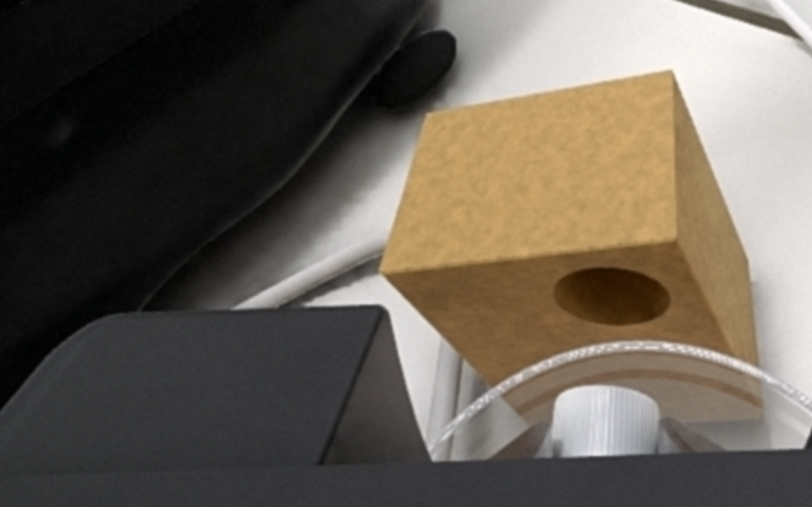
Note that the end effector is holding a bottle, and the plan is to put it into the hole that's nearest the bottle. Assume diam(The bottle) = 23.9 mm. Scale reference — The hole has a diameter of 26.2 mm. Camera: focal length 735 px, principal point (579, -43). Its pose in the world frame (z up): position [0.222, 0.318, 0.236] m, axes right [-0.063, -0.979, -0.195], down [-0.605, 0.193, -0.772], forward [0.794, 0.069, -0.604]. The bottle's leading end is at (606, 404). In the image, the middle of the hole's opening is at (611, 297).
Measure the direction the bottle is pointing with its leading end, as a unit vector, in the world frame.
[0.99, -0.14, 0.01]

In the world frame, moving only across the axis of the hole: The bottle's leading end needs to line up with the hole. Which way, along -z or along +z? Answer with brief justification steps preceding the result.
Move right ≈ -0.1 mm, along [-0.14, -0.97, -0.19]
Move farther from the camera ≈ -1.8 mm, along [0.03, 0.19, -0.98]
z: -0.1 × -0.19 + -1.8 × -0.98 = 1.8 mm
Answer: +z

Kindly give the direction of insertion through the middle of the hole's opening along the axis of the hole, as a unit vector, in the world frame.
[0.99, -0.14, 0.00]

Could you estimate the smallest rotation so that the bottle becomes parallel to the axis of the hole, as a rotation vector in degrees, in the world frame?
[0, 1, 0]

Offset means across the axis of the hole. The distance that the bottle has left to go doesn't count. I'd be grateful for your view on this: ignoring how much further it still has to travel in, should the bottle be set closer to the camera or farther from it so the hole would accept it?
closer

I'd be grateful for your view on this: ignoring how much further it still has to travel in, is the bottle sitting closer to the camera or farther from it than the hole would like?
farther
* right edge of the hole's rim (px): (670, 302)
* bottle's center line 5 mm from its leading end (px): (605, 432)
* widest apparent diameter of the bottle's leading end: 104 px
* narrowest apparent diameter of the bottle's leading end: 40 px
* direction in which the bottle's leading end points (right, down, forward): [0.07, -0.63, 0.77]
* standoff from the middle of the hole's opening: 20.9 mm
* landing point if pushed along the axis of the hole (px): (611, 301)
